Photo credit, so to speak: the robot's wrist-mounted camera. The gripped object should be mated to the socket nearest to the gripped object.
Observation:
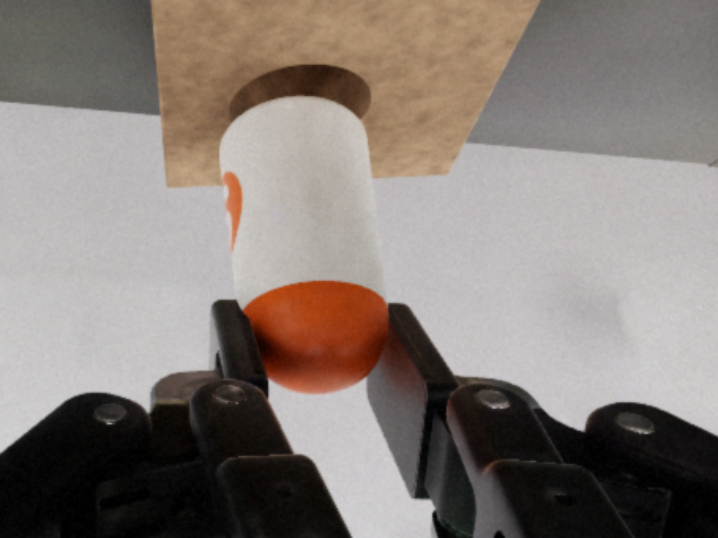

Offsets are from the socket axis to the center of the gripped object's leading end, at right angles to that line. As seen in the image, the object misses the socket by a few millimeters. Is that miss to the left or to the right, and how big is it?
To the left, 2.8 mm
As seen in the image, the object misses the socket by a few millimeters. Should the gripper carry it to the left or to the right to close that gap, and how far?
To the right, 2.8 mm
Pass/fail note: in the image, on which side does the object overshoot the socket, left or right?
Left
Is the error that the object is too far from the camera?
No
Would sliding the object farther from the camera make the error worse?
No
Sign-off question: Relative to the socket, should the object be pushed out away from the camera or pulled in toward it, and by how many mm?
Out away from the camera, 5.8 mm
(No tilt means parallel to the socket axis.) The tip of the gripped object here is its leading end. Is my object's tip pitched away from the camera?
Yes.
